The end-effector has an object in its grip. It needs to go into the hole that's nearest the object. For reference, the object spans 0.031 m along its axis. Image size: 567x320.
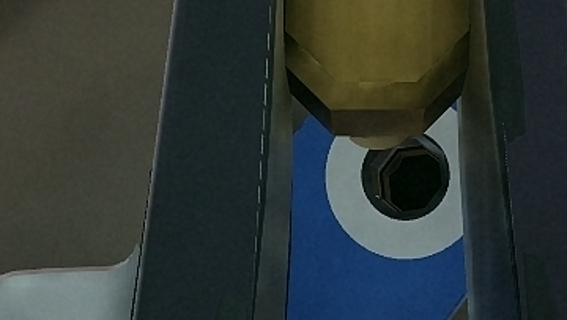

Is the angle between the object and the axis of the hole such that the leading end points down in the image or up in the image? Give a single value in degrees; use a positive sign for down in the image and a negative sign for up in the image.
8

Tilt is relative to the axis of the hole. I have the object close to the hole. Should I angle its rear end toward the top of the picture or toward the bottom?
Bottom

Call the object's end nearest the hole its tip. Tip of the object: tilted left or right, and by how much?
Left by 7°

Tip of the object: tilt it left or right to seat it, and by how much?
Right by 7°

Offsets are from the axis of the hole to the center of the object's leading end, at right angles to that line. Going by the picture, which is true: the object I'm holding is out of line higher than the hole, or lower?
higher

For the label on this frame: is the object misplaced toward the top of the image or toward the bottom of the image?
Top
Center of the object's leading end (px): (377, 114)
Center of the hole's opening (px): (404, 173)
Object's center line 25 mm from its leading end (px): (377, 23)
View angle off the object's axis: 16°

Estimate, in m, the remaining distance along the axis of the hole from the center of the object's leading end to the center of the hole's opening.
Hard to tell when looking along the axis: roughly 0.0270 to 0.0420 m. A side view would help.
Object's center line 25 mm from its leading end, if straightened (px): (336, 71)
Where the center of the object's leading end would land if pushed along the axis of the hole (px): (411, 150)
